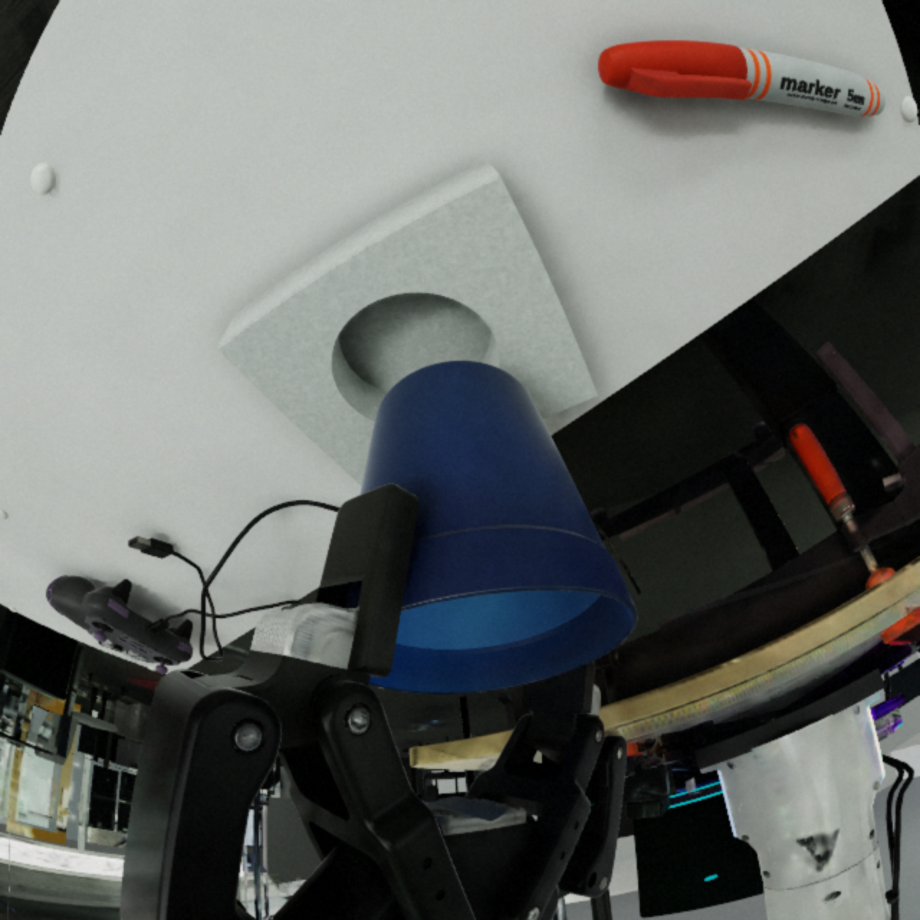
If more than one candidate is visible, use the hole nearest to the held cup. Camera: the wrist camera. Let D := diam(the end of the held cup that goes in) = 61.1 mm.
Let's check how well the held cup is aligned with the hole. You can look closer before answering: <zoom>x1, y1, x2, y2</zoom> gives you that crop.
<zoom>160, 230, 680, 750</zoom>
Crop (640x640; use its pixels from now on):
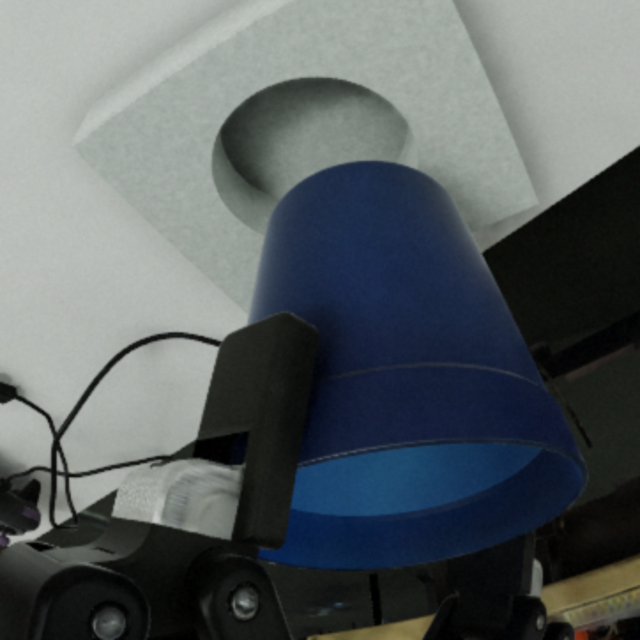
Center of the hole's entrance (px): (314,169)
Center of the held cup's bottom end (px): (363,237)
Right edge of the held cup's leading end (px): (458,229)
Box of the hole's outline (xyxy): [211, 76, 417, 245]
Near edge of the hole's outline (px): (305,77)
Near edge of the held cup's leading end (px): (360,157)
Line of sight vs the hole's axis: 36°
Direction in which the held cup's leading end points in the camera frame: [-0.10, -0.73, 0.68]
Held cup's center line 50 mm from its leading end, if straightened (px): (381,384)
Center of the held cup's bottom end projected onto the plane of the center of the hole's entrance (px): (358,199)
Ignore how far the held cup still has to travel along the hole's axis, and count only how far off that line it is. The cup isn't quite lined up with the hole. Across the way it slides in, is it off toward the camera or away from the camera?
away
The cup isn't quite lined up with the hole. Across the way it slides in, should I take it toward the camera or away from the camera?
toward
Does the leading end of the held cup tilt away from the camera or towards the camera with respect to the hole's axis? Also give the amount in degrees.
0°
